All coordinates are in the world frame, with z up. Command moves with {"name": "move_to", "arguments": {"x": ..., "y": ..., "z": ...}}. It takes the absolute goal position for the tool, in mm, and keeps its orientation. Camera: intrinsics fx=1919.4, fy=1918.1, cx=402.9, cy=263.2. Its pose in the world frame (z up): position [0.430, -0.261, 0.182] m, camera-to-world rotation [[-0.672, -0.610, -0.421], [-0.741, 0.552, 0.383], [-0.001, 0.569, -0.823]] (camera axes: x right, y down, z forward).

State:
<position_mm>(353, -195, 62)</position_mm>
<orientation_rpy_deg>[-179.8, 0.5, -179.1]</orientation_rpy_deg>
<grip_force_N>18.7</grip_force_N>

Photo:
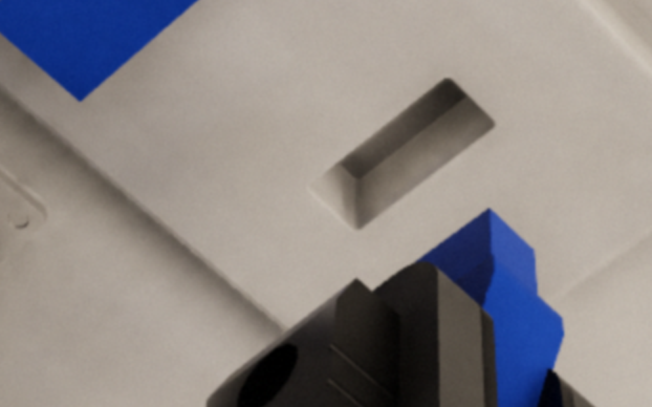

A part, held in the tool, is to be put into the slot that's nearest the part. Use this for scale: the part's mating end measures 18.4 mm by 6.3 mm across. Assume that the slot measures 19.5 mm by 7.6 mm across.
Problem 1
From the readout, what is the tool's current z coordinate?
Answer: 62 mm
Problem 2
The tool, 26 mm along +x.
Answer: {"name": "move_to", "arguments": {"x": 379, "y": -195, "z": 62}}
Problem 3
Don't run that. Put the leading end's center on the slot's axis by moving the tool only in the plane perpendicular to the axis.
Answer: {"name": "move_to", "arguments": {"x": 354, "y": -191, "z": 62}}
